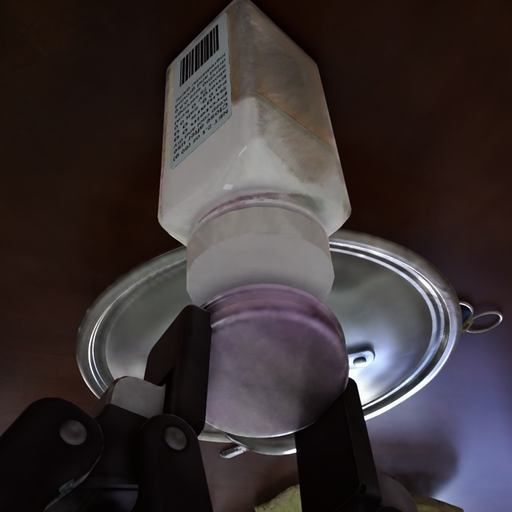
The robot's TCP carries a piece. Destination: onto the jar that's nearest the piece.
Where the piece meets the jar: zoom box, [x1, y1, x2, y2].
[110, 150, 380, 420]
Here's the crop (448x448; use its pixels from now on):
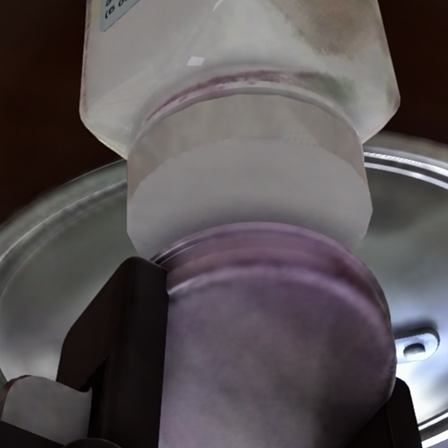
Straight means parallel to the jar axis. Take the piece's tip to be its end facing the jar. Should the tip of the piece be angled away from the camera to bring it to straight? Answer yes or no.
no
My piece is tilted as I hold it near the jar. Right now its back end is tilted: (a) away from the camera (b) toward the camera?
b
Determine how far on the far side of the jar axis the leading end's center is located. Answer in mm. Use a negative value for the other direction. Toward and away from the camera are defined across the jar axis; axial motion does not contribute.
+14
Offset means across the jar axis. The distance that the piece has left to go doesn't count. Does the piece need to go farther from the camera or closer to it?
Closer to the camera, by 14 mm.
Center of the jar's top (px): [249, 221]
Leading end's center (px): [251, 335]
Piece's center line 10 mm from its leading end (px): [257, 378]
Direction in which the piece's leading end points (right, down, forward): [-0.08, -0.51, 0.85]
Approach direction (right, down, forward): [-0.06, -0.75, 0.66]
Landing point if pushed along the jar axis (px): [246, 274]
